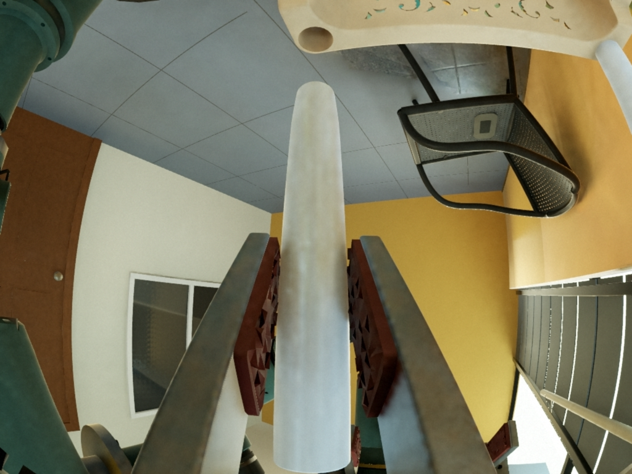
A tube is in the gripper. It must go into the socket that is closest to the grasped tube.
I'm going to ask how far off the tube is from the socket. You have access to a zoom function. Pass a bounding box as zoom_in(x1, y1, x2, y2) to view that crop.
zoom_in(130, 0, 450, 320)
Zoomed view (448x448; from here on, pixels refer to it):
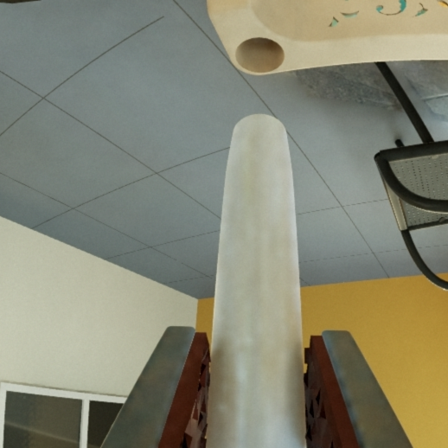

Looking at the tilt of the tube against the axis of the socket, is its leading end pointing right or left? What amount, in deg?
left, 1°

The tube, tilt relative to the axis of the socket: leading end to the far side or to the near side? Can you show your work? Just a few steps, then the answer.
If it were straight, the tube would be seen about 51° from end-on
It's seen about 37° from end-on
Its back end leans 51 - 37 = 14° to the near side, so its leading end points to the far side
Final answer: far side
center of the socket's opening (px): (259, 55)
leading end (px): (259, 134)
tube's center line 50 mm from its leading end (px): (257, 280)
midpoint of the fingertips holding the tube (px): (257, 372)
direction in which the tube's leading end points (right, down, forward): [0.01, -0.90, 0.43]
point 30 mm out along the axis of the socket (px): (254, 119)
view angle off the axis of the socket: 40°
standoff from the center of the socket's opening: 35.6 mm
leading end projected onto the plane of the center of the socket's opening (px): (264, 56)
